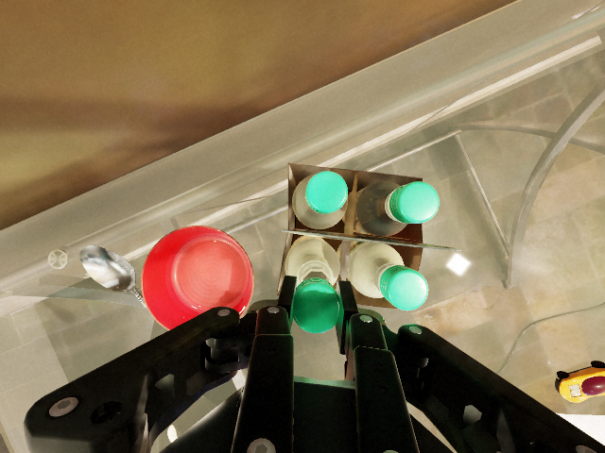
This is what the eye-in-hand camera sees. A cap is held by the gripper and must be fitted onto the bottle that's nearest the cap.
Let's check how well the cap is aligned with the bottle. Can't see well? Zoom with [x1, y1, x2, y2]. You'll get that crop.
[280, 240, 380, 340]
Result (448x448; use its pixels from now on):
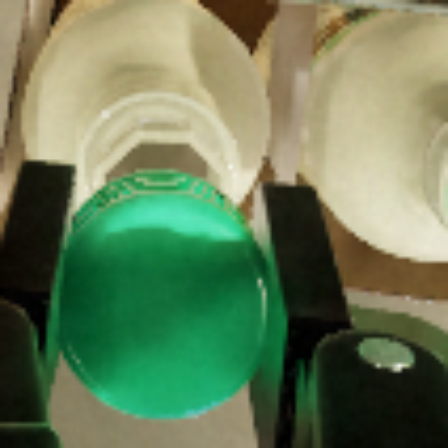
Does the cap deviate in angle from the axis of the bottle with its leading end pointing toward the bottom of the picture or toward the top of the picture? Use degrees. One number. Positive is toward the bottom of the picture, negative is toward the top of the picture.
+2
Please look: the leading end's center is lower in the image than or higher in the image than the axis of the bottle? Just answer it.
Lower
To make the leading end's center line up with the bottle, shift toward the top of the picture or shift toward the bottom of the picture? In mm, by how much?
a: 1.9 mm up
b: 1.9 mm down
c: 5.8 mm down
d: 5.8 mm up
d
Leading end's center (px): (158,269)
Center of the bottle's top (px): (162,200)
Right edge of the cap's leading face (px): (259,270)
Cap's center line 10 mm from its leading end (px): (161,291)
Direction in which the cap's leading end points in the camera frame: [0.01, 0.02, 1.00]
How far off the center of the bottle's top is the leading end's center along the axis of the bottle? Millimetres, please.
Can't tell exactly when looking along the axis: about 0 to 16 mm. A side view would help.
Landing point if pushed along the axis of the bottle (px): (154,242)
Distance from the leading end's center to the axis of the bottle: 6.0 mm
